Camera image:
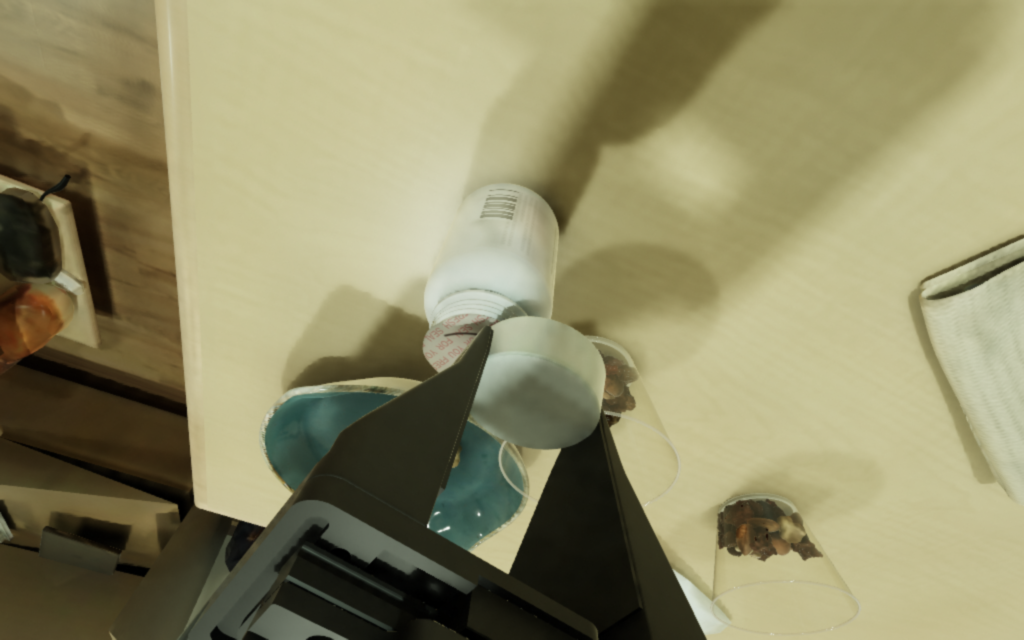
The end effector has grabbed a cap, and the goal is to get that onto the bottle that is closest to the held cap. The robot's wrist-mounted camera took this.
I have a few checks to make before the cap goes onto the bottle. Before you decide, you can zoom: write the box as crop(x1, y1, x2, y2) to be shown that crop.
crop(280, 150, 740, 610)
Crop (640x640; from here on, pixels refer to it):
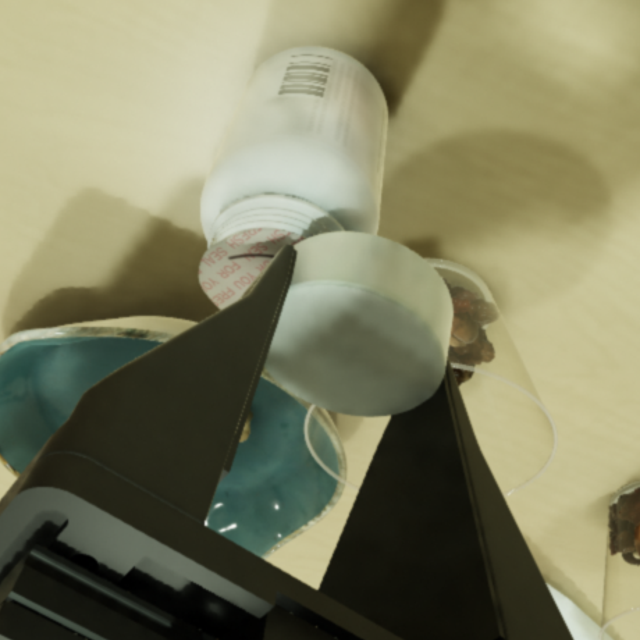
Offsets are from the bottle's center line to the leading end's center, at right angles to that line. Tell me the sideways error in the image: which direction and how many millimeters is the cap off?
Right, 22 mm
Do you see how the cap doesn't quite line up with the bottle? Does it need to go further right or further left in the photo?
It needs to go further left.
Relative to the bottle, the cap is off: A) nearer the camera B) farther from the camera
A
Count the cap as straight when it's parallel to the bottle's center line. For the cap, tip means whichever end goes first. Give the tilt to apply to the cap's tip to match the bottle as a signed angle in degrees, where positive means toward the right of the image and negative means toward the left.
-7°
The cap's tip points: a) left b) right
b
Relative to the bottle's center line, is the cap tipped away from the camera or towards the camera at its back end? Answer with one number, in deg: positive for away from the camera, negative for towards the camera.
0
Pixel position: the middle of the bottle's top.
(272, 287)
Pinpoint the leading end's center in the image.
(360, 303)
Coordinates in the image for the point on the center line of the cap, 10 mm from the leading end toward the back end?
(351, 333)
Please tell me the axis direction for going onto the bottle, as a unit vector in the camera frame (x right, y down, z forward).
[0.12, -0.65, 0.75]
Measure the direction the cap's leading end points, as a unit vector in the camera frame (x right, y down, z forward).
[0.24, -0.62, 0.75]
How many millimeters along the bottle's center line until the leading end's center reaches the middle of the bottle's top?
5 mm
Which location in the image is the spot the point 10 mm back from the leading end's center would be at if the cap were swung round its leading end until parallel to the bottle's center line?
(356, 334)
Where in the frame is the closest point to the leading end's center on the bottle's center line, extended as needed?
(268, 302)
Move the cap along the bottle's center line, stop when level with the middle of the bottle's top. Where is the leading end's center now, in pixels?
(361, 287)
